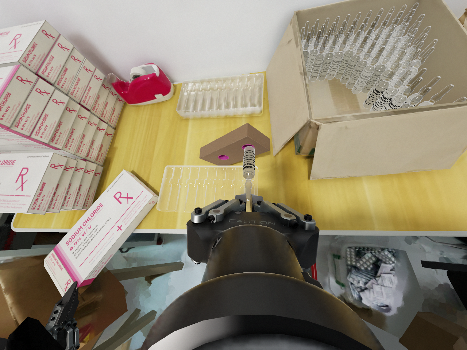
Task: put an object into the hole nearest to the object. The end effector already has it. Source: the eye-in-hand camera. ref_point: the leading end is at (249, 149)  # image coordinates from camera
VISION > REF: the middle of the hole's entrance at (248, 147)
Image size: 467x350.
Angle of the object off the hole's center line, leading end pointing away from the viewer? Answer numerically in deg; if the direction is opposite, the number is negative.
18
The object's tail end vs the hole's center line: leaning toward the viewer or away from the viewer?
Toward
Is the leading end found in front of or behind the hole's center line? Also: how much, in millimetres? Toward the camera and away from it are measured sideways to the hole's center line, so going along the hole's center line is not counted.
Hard to tell from this view: probably between 4.0 mm in front and 11.0 mm behind. A closer look or another angle would help.
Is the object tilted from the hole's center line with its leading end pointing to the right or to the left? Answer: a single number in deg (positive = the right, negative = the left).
1
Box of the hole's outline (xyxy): [242, 144, 253, 150]
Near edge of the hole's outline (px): (248, 144)
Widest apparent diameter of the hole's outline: 11 px
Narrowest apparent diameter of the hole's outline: 6 px
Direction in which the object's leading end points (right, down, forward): [0.08, -0.80, 0.60]
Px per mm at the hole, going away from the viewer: 0.3
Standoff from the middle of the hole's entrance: 4.9 mm
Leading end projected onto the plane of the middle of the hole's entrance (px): (249, 146)
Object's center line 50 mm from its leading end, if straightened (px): (249, 178)
